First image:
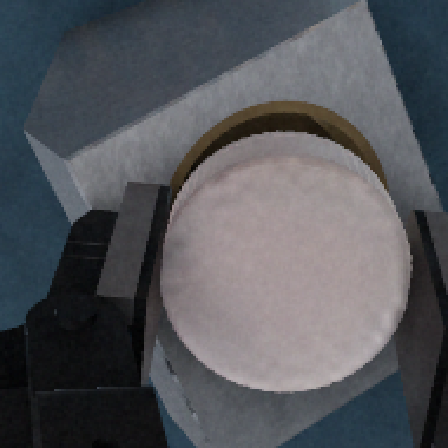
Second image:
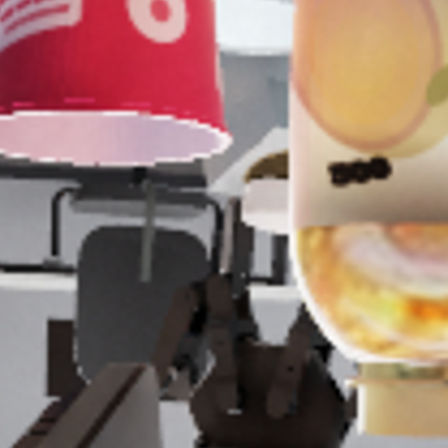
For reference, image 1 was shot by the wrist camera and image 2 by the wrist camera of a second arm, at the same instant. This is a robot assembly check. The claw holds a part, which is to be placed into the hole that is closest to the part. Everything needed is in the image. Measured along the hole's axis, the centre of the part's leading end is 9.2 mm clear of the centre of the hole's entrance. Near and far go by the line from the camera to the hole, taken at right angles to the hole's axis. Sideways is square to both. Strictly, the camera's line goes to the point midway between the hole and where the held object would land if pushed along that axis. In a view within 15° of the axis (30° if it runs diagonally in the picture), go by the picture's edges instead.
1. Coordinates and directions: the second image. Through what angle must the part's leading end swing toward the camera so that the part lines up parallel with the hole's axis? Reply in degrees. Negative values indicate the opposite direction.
-11
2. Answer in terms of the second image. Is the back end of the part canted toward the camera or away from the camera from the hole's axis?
Away
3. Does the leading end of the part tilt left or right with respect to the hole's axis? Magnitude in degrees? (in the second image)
20° right
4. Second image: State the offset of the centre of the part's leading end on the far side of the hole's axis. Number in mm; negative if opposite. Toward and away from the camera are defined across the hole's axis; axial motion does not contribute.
1.9
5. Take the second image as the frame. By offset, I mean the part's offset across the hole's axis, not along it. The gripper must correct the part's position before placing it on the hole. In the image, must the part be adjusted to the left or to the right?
To the right
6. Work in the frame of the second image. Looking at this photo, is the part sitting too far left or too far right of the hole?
It's sitting too far left.
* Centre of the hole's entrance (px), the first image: (279, 226)
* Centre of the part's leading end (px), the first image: (282, 245)
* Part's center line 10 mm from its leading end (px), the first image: (284, 264)
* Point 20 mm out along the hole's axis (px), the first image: (330, 255)
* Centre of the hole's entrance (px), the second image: (285, 173)
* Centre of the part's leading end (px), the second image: (283, 191)
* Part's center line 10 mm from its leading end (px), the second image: (281, 210)
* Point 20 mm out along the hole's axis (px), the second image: (293, 206)
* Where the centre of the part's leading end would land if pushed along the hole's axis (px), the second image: (280, 176)
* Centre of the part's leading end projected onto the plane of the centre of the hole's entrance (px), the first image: (260, 231)
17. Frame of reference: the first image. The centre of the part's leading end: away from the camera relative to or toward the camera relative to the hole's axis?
Toward
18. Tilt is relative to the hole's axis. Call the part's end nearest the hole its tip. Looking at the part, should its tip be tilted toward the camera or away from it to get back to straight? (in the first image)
toward
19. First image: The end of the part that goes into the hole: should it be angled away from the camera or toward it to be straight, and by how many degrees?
Toward the camera, 18°
